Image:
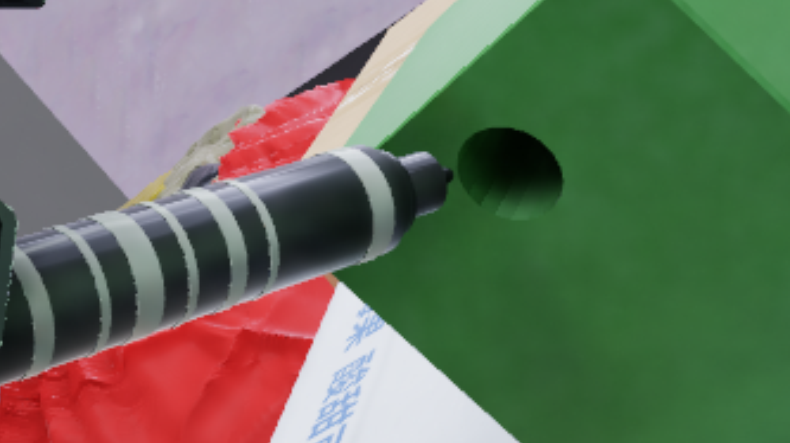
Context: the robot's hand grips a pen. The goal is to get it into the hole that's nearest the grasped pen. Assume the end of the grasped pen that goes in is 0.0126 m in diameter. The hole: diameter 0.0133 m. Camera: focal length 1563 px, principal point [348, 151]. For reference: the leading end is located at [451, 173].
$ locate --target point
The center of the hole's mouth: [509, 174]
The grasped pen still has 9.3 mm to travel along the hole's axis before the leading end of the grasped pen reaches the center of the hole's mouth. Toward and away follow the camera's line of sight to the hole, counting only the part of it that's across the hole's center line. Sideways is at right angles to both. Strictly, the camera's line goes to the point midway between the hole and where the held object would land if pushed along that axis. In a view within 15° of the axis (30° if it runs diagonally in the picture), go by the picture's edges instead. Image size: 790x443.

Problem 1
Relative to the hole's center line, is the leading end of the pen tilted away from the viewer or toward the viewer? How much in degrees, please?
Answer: Away, 1°
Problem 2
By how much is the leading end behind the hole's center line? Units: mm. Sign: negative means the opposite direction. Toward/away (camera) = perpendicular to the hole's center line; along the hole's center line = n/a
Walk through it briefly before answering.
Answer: Leading end at [451, 173], hole at [509, 174]
Gap along the axis ≈ 9.3 mm
Pushed straight in, it lands at [475, 132]
Its miss has a component of 20.1 px toward the viewer
Scale that way ≈ 6.64 px/mm
Offset = 20.1 / 6.64 = 3.0 mm
=> -3.0
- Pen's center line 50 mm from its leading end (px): [83, 287]
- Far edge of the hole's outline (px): [487, 211]
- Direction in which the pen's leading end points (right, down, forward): [0.74, -0.21, 0.64]
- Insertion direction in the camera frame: [0.37, -0.53, 0.77]
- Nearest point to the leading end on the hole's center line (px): [486, 216]
